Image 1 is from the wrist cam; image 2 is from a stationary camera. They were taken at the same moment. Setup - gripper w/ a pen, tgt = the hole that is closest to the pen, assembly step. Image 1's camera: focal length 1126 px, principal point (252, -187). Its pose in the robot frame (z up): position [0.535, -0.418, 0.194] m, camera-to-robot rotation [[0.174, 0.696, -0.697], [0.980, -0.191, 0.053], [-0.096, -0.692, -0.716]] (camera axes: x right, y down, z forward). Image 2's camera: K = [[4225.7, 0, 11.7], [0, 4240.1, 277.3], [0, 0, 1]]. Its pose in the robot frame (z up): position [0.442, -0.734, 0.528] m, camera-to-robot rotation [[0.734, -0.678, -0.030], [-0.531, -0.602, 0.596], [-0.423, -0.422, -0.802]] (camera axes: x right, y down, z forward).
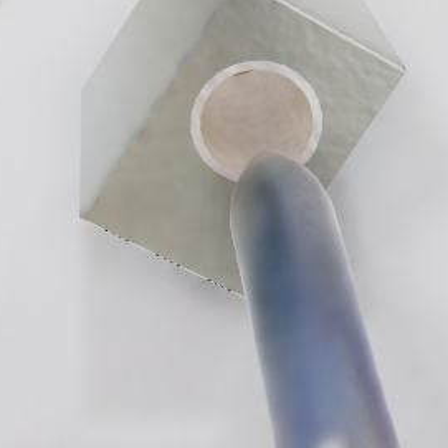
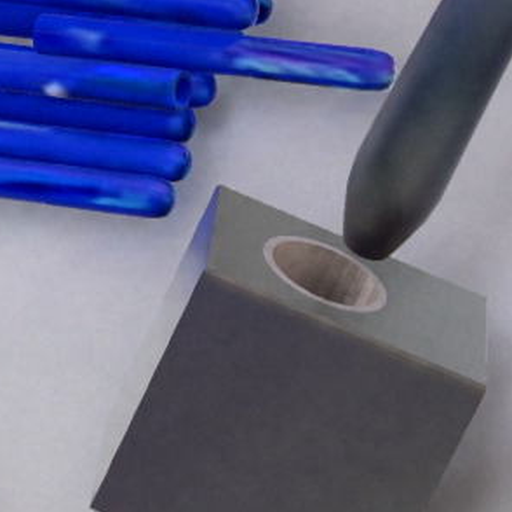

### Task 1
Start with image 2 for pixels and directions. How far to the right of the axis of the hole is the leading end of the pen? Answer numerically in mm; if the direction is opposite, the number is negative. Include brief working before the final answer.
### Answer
Leading end at (362, 250), hole at (325, 273)
Gap along the axis ≈ 3.5 mm
Pushed straight in, it lands at (351, 272)
Its miss has a component of 23.2 px to the right
Scale that way ≈ 7.42 px/mm
Offset = 23.2 / 7.42 = 3.1 mm
Answer: 3.1

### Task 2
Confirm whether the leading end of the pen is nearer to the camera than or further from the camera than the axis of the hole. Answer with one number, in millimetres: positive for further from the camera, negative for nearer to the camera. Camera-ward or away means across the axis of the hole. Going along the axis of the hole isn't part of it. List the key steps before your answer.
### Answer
Image 2: leading end at (362, 250), hole at (325, 273)
Image 1: leading end at (269, 170), hole at (257, 123)
Let g be the gap along the axis, d the offset away from image 2's camera, and s the offset to the right in image 2
s ≈ 3.1 mm
In image 2 it looks 4.9 mm out along the axis: 0.92 g + 0.39 d = 4.9
In image 1 it looks -0.2 mm across the axis (right is positive): 0.55 d - 0.84 s = -0.2
Solving: g = 3.5 mm, d = 4.4 mm
Answer: 4.4

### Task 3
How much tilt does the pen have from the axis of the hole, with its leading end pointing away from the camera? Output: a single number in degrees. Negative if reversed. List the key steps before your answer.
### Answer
If it were straight, the pen would be seen about 68° from end-on
It's seen about 66° from end-on
Its tail end leans 68 - 66 = 2° nearer to the camera, so its leading end points further from the camera
Answer: 2

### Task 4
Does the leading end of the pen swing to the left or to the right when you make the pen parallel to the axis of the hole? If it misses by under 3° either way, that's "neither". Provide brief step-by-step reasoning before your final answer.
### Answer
Leading end at (362, 250)
30 mm back along its center line: (456, 64)
If it were straight, that would be at (456, 62)
The difference has a component of 1.6 px to the right
At about 7.59 px/mm, that's 1.6 / 7.59 = 0.2 mm
Its tail end leans asin(0.2 / 30) = 0° that way
Answer: neither

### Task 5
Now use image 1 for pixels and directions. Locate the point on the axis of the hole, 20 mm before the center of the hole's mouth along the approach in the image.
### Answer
(281, 203)

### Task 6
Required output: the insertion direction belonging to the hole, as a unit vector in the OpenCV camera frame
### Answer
[-0.14, -0.22, 0.97]

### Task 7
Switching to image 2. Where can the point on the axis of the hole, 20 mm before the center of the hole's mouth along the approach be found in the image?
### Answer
(387, 148)

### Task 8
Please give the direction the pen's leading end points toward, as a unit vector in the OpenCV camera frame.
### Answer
[-0.38, 0.81, 0.45]

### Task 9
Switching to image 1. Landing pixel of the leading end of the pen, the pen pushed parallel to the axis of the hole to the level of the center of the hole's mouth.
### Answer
(265, 157)

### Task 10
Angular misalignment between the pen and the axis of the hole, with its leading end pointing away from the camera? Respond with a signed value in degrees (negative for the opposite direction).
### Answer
1
